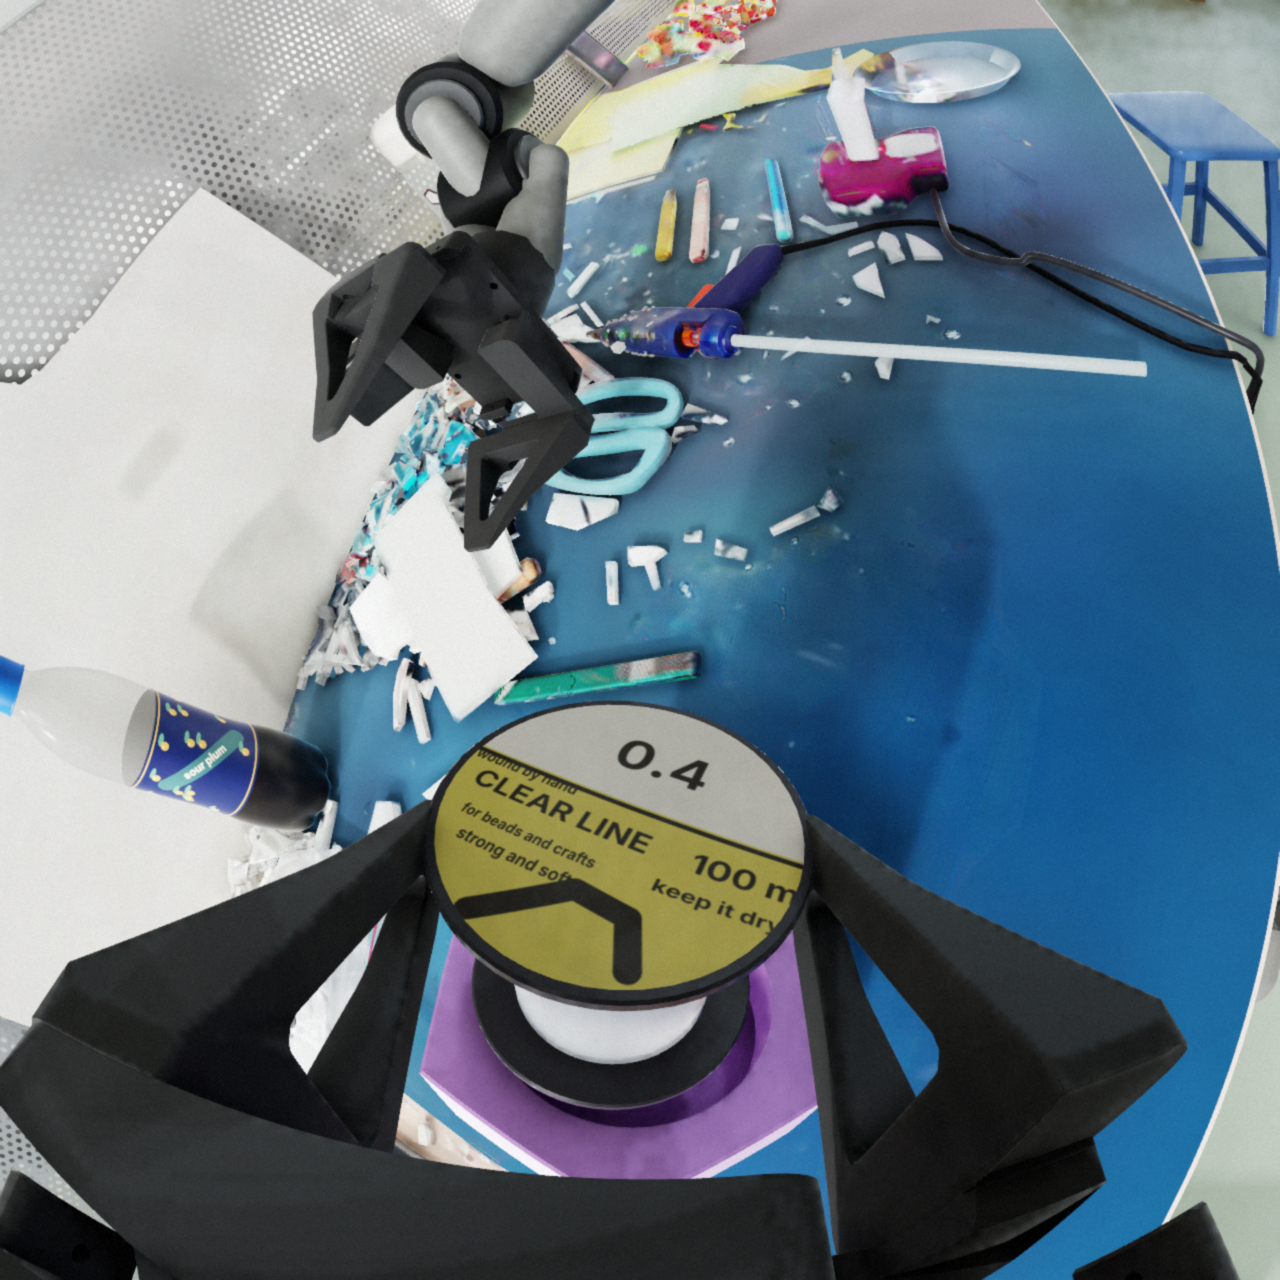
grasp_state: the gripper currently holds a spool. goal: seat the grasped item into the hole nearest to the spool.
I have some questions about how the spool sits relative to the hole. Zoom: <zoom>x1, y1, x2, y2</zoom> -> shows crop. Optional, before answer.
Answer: <zoom>310, 690, 900, 1280</zoom>
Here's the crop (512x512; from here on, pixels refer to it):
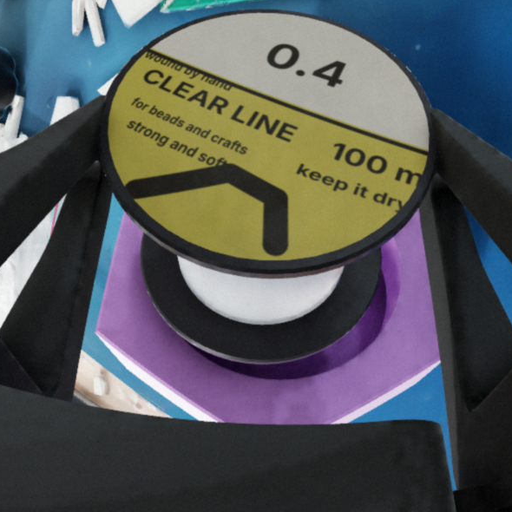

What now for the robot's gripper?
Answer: Move the spool 5.3 mm to the right. Then slide it straight in.

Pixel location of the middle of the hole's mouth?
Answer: (279, 263)

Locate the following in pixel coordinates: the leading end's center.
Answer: (261, 253)

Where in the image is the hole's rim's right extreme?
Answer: (400, 264)

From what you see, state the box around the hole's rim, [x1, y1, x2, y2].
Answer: [155, 166, 401, 379]

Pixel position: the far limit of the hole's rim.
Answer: (282, 166)

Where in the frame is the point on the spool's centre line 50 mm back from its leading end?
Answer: (267, 154)

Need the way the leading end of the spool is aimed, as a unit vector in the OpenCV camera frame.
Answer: [-0.06, 0.84, 0.54]

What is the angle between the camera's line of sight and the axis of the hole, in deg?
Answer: 24°

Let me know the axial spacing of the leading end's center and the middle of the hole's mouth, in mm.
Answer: 7.5 mm

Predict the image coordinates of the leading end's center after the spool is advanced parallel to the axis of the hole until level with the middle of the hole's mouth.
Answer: (261, 263)

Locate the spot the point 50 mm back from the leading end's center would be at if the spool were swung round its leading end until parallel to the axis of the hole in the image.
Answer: (263, 155)
